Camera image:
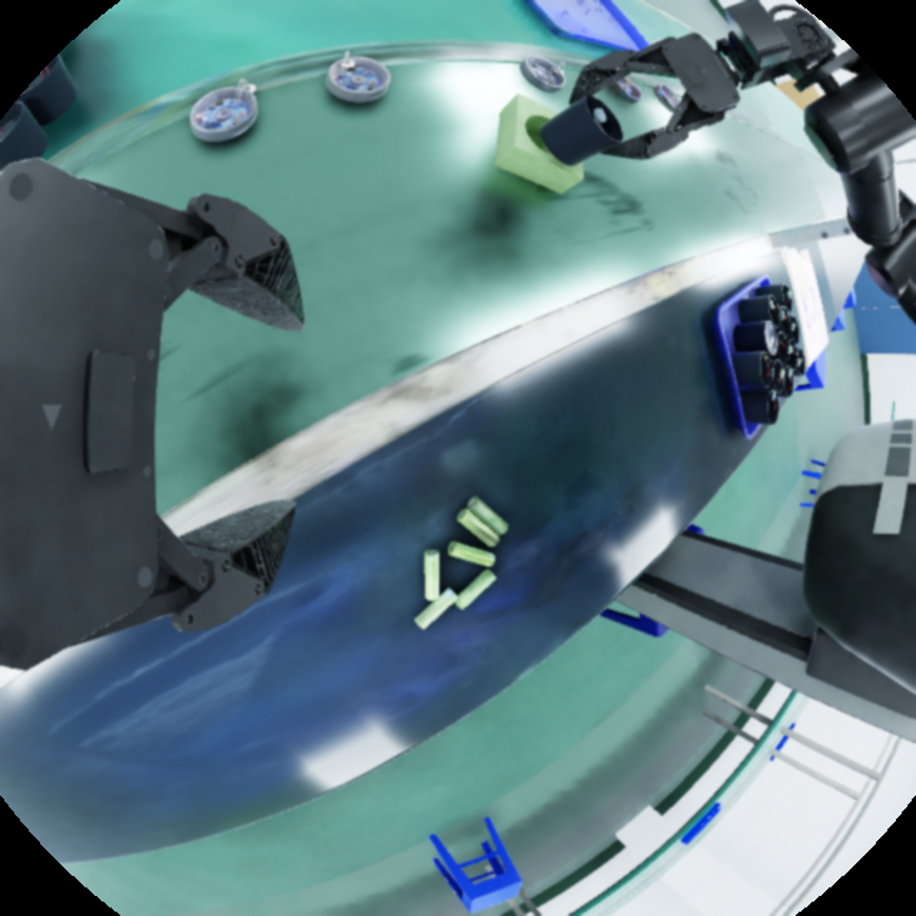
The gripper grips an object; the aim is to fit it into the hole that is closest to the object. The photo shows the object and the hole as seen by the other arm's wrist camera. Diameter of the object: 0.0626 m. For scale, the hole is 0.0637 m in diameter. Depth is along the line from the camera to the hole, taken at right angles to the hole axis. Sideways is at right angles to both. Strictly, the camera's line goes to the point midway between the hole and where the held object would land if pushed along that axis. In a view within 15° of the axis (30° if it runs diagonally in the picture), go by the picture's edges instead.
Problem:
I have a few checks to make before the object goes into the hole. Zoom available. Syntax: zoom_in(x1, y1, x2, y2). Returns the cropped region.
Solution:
zoom_in(470, 60, 620, 210)
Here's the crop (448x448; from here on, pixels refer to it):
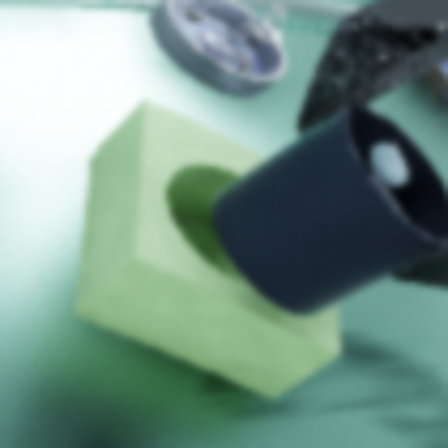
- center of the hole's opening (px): (236, 225)
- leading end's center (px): (269, 252)
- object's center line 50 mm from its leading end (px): (365, 195)
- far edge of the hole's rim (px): (271, 198)
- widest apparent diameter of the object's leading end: 155 px
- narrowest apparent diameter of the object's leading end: 72 px
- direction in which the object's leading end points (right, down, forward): [-0.54, -0.06, 0.84]
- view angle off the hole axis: 53.4°
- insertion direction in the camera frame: [-0.40, -0.11, 0.91]
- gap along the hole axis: 5.0 mm
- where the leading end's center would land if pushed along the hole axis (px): (261, 258)
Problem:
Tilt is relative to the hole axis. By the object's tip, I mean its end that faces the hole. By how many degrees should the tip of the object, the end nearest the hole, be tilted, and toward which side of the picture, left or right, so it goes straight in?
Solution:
5.8° to the right
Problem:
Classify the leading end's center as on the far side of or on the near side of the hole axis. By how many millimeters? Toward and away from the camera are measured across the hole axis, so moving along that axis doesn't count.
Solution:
Hard to tell from this view: probably between 10.0 mm to the near side and 3.0 mm to the far side. A closer look or another angle would help.
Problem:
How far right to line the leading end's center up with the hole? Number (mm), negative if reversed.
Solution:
-16.5
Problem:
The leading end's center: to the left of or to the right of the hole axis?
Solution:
right
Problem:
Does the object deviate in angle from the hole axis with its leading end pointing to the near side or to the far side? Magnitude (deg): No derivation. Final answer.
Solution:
near side, 7.4°
